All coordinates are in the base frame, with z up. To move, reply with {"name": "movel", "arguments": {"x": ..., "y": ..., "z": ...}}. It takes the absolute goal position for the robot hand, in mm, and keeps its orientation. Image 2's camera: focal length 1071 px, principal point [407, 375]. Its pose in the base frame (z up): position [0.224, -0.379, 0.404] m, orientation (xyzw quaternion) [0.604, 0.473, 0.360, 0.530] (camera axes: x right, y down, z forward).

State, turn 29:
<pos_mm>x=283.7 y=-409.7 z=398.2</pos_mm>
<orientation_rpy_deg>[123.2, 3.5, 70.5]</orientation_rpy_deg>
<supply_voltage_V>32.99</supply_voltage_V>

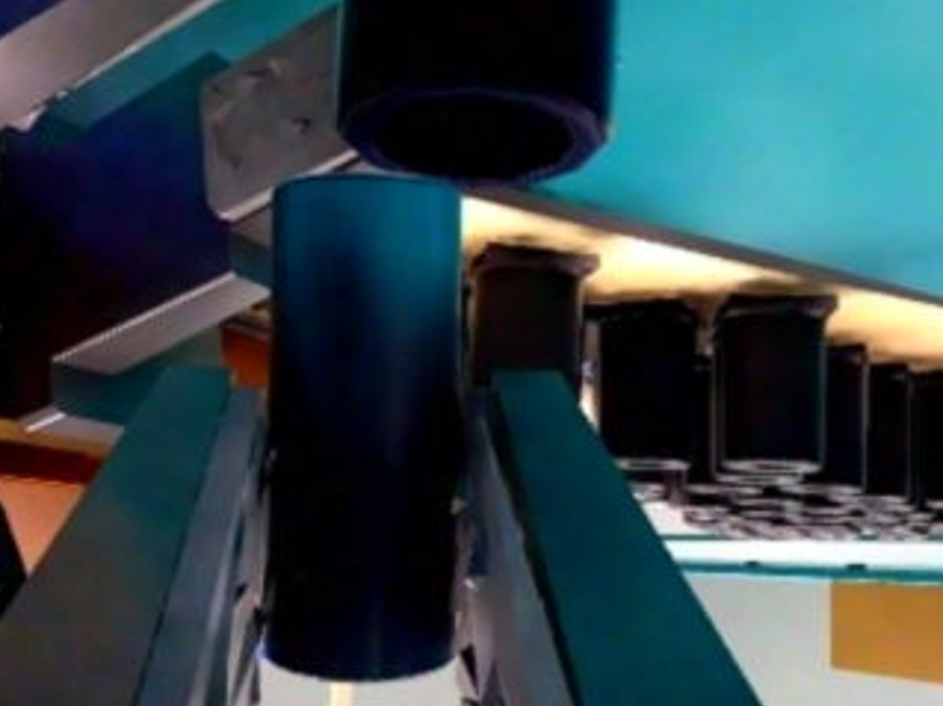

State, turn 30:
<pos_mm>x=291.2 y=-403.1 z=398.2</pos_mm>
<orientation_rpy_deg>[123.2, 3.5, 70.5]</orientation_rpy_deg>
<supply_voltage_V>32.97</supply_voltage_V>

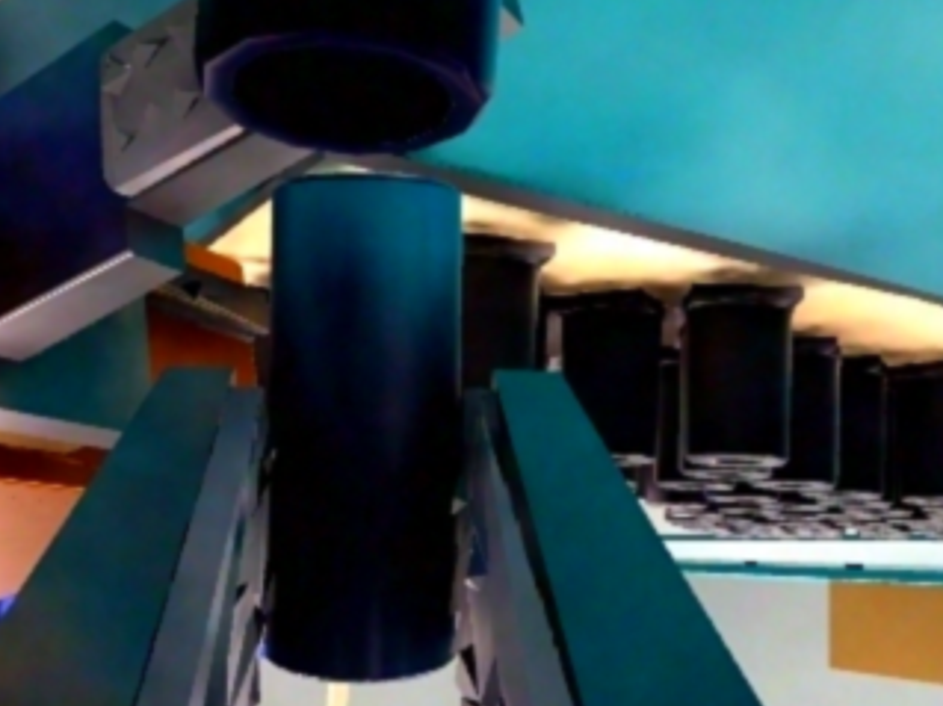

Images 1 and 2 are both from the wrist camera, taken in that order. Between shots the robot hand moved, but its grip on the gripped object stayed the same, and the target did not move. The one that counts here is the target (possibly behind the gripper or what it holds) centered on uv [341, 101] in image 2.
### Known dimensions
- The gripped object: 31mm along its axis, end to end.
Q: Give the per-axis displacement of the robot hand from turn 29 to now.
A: x=7.5 y=6.6 z=0.0
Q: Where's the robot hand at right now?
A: x=291.2 y=-403.1 z=398.2
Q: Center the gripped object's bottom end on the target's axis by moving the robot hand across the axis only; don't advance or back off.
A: {"name": "movel", "arguments": {"x": 287.4, "y": -403.8, "z": 398.2}}
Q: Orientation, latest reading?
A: [123.2, 3.5, 70.5]
